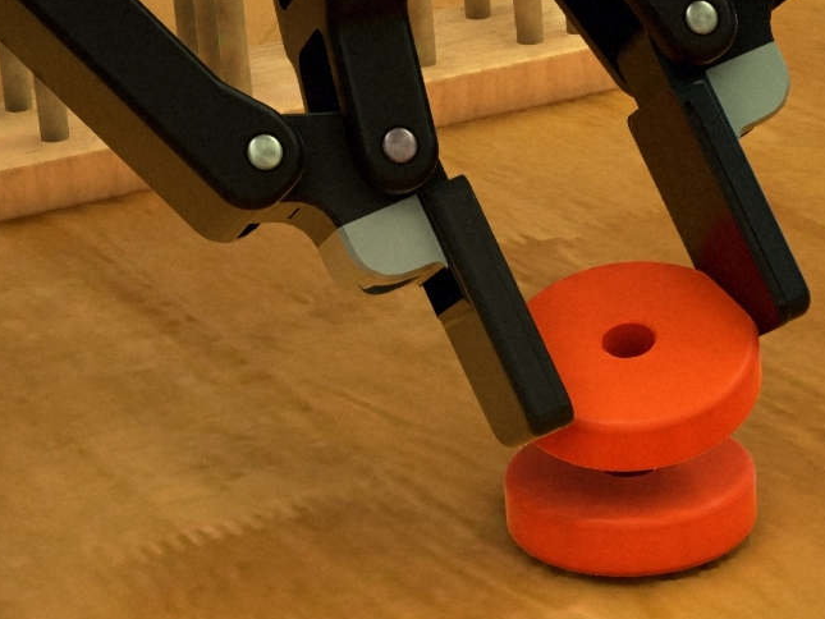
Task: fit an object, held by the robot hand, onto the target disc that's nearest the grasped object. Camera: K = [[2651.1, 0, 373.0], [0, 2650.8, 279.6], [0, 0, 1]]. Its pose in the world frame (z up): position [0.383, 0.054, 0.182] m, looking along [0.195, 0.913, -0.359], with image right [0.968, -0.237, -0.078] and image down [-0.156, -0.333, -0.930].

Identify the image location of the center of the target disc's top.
[628, 464]

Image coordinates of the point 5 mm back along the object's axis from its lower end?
[631, 362]

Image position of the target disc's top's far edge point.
[626, 412]

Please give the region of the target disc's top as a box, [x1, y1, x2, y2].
[504, 413, 753, 520]

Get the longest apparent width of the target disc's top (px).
250 px

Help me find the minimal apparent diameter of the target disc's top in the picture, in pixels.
106 px

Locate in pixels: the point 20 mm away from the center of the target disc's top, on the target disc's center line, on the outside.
[622, 341]

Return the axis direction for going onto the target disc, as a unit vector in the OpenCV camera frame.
[0.08, 0.93, 0.36]

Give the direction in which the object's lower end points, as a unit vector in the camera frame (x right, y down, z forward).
[0.15, 0.77, 0.62]

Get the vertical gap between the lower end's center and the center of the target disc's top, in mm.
13 mm

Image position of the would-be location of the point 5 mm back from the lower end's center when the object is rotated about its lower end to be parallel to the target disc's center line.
[632, 356]

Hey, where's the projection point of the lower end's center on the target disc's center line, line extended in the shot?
[624, 383]

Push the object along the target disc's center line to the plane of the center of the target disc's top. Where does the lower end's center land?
[637, 468]

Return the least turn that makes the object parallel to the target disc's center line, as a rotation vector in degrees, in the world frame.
[-16, 9, 0]

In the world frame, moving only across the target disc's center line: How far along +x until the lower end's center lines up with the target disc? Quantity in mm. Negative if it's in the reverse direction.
-1

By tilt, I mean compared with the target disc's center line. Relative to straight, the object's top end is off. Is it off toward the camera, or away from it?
toward

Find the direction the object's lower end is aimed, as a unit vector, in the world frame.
[0.15, 0.28, -0.95]

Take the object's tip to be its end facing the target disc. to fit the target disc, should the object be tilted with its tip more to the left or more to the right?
left

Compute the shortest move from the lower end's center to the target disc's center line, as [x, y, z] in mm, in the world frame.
[-0.8, 1.7, 0.0]

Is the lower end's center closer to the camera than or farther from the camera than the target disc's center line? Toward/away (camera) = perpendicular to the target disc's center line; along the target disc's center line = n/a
closer
